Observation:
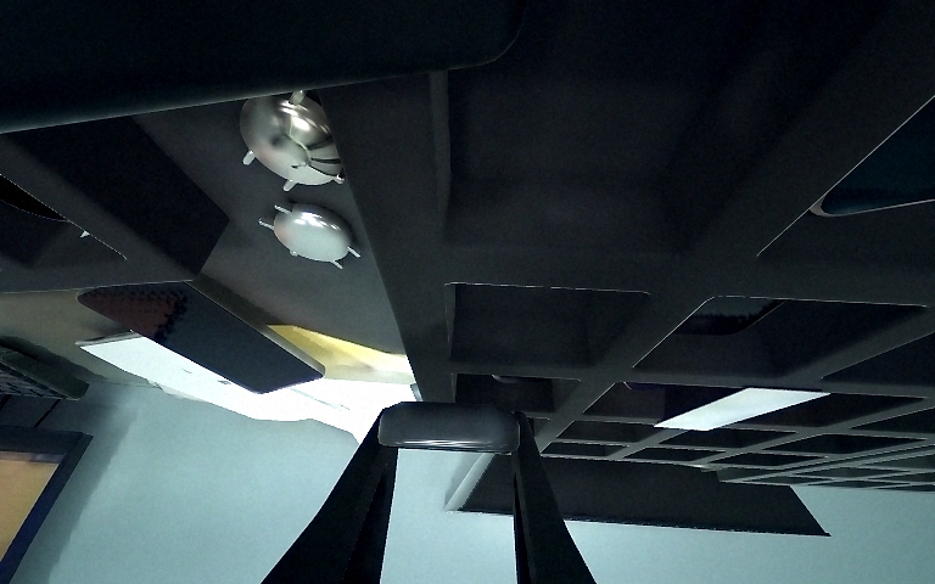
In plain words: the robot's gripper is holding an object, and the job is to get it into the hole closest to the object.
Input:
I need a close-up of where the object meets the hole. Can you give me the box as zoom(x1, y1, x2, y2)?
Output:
zoom(170, 4, 750, 584)
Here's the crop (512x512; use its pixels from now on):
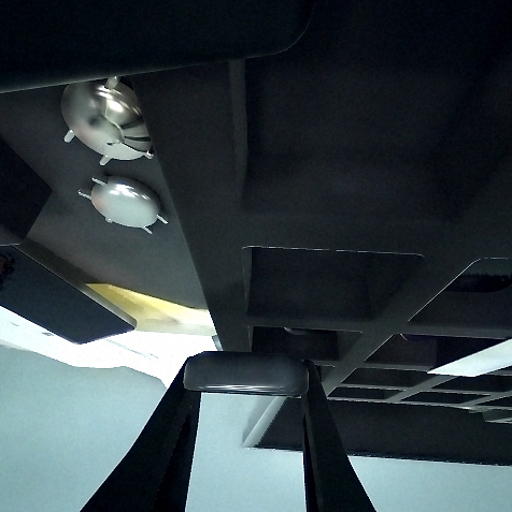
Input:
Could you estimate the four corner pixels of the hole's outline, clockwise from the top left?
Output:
(239, 246), (428, 256), (371, 322), (246, 315)
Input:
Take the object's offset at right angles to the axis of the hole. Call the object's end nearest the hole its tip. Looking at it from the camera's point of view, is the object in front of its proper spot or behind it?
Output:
front
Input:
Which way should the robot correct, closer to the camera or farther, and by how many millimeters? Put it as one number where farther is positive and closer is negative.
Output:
+5.9 mm
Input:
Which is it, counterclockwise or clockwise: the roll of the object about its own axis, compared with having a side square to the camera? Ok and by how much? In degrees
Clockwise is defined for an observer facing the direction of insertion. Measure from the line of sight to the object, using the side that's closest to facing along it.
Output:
Counterclockwise, 5 degrees
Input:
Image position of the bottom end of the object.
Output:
(250, 356)
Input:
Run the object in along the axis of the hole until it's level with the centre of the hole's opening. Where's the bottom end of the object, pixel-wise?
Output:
(256, 283)
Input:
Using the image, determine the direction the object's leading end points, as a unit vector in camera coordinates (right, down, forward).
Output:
[0.04, -0.92, 0.39]
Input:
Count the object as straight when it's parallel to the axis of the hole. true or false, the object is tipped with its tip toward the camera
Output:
true
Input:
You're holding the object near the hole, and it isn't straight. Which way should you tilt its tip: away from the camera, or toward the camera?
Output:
away
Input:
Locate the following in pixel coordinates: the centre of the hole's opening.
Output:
(318, 291)
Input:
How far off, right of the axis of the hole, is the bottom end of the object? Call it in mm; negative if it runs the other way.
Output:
-24.9
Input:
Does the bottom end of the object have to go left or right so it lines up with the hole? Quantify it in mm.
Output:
Right, 24.9 mm
